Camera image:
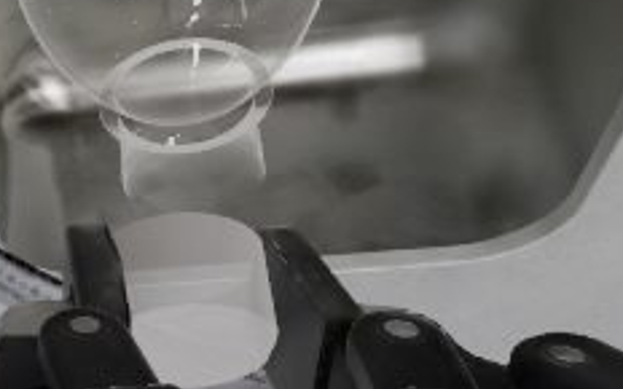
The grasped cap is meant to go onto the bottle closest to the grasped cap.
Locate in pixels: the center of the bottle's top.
(184, 105)

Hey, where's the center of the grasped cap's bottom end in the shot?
(177, 261)

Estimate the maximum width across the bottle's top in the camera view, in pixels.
176 px

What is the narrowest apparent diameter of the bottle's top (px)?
107 px

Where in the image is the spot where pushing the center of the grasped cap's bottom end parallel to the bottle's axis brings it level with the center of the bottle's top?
(162, 108)

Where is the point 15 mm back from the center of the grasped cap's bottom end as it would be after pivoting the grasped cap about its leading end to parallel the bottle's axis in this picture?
(185, 338)

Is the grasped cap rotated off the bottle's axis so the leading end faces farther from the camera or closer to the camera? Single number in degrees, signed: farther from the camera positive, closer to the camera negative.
3

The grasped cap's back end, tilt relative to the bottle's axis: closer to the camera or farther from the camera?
Closer

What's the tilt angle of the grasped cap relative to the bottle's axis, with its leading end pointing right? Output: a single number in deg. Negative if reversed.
-1

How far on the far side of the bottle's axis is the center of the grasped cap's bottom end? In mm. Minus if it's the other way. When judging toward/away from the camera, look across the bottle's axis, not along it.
0.3

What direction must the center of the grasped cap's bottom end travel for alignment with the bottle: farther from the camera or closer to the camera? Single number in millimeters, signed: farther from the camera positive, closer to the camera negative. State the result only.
-0.3

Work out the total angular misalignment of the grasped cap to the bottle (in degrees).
3°
